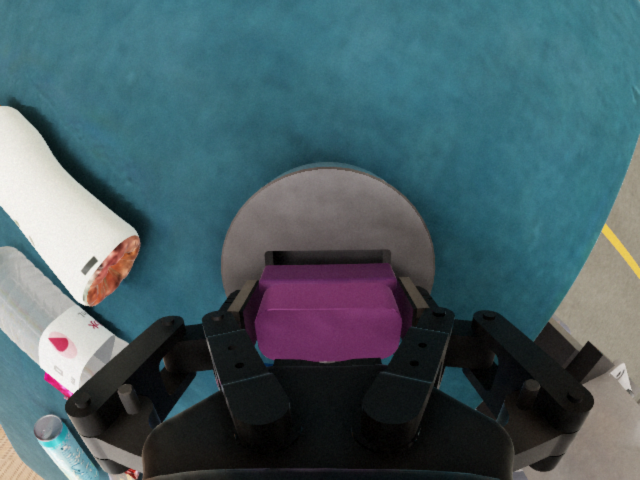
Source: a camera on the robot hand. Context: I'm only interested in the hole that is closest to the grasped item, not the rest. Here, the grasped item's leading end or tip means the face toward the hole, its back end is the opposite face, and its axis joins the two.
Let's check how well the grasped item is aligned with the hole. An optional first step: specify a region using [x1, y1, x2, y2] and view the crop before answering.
[190, 120, 440, 370]
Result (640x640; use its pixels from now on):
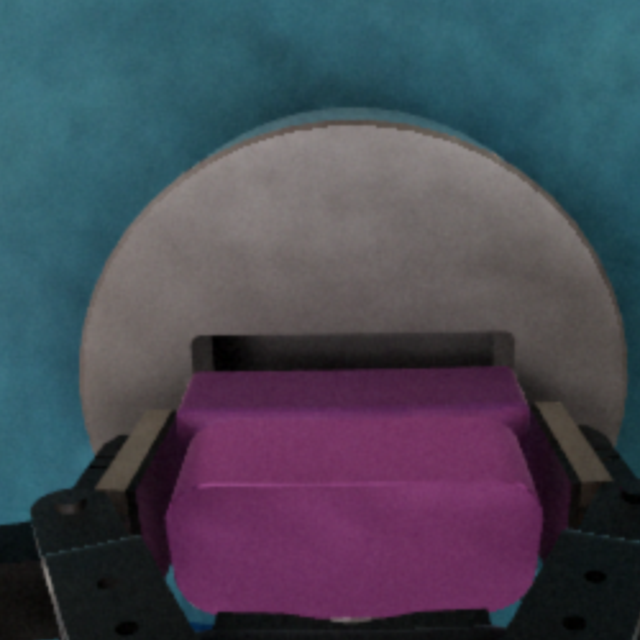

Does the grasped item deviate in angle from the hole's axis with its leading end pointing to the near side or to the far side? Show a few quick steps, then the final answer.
Leading end at (353, 439)
30 mm back along its center line: (354, 526)
If it were straight, that would be at (353, 518)
The difference has a component of 7.4 px to the far side
At about 4.74 px/mm, that's 7.4 / 4.74 = 1.6 mm
Its back end leans asin(1.6 / 30) = 3° that way, so its leading end points to the near side
=> Near side

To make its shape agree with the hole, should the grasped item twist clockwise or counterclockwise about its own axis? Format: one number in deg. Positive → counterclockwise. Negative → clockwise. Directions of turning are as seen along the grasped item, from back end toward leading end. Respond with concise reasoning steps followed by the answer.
Across its leading end, its midline runs from (197, 440) to (509, 435)
Matched to the hole, that would run from (197, 440) to (509, 435)
So it's rolled about 0°
=> 0

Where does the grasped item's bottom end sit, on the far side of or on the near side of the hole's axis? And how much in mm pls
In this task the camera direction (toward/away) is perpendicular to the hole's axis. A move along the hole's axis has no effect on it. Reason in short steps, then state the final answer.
Leading end at (353, 439), hole at (353, 408)
Gap along the axis ≈ 2.6 mm
Pushed straight in, it lands at (353, 433)
Its miss has a component of 25.3 px to the far side
Scale that way ≈ 4.29 px/mm
Offset = 25.3 / 4.29 = 5.9 mm
=> 5.9 mm to the far side
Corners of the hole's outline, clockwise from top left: (189, 335), (515, 330), (505, 473), (203, 477)
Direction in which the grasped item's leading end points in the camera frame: [0.02, -0.36, 0.93]
